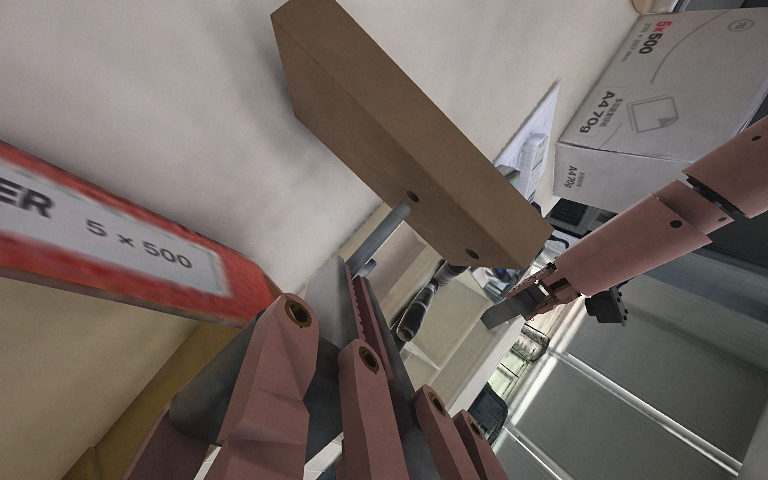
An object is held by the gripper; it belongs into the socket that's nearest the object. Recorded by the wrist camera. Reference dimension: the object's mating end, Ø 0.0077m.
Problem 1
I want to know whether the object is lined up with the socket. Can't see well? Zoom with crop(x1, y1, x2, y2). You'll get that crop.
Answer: crop(350, 170, 450, 270)
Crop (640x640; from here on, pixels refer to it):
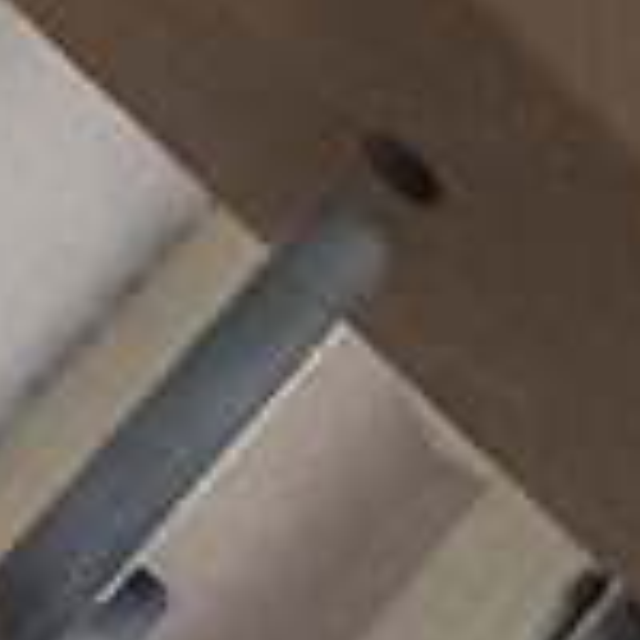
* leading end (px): (357, 227)
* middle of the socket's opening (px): (402, 169)
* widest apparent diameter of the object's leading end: 100 px
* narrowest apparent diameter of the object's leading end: 27 px
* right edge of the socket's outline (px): (441, 205)
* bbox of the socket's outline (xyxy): [360, 130, 444, 208]
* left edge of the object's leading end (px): (319, 194)
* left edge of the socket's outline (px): (362, 133)
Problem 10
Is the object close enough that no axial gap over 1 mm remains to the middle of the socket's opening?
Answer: no
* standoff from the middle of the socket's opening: 6.2 mm
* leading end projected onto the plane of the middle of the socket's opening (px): (407, 172)
